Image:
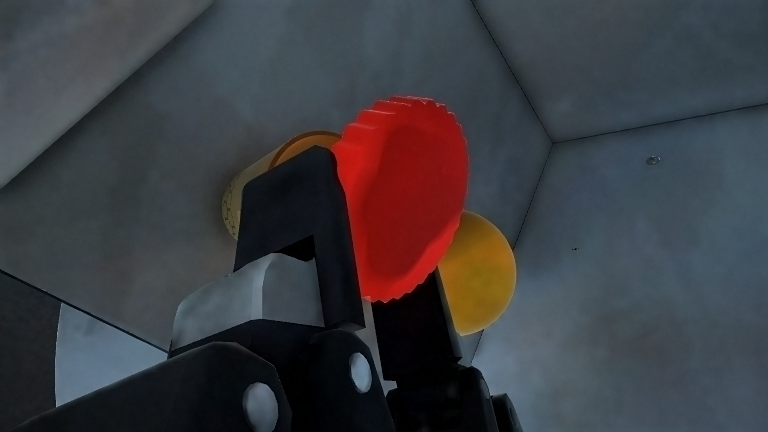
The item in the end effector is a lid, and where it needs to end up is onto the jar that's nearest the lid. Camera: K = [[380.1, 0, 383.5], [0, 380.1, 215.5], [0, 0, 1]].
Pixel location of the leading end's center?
(391, 198)
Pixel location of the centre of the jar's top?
(330, 200)
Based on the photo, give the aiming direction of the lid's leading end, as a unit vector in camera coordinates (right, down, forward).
[-0.74, -0.27, 0.62]
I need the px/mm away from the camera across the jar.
2.6
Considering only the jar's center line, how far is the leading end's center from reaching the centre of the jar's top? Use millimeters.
32.5 mm
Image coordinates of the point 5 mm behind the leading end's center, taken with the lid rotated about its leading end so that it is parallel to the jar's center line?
(404, 197)
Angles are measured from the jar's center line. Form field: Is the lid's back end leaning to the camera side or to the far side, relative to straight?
The back end leans 8° to the far side.
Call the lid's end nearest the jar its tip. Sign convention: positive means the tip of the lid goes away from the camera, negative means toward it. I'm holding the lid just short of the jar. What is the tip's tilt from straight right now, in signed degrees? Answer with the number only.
-8
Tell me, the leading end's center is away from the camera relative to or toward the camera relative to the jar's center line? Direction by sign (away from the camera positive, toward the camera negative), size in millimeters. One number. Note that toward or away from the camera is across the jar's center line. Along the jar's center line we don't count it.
-2.6
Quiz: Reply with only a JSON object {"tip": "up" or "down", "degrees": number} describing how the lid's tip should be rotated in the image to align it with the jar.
{"tip": "down", "degrees": 19}
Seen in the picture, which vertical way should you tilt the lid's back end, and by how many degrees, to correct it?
Up, 19°
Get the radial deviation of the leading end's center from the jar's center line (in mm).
3.0
